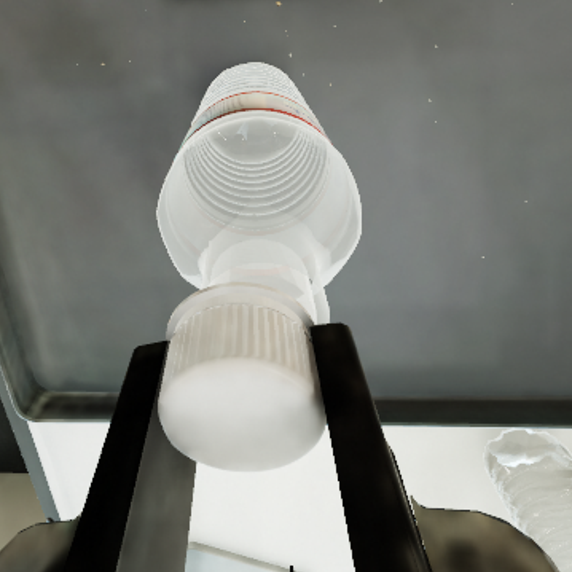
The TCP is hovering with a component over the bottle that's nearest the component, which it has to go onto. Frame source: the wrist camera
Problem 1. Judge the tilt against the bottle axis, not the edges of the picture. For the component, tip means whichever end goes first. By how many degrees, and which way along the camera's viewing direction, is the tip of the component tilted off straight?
4° toward the camera
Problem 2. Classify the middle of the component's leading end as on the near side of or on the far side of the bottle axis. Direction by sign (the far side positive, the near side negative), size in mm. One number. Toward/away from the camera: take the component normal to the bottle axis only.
-1.9
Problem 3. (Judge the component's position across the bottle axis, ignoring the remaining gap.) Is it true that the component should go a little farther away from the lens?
Yes
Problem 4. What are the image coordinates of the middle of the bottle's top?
(260, 321)
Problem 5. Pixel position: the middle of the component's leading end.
(241, 339)
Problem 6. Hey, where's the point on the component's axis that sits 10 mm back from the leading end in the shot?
(240, 387)
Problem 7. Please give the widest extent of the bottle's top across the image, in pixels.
112
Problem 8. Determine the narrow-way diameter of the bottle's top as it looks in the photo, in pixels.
89
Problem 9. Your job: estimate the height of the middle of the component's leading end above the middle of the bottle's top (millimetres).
7.2
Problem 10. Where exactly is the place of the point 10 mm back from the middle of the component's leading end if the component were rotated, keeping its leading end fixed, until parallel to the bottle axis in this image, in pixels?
(239, 384)
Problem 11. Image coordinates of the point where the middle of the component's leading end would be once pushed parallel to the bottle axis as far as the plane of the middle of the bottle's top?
(241, 313)
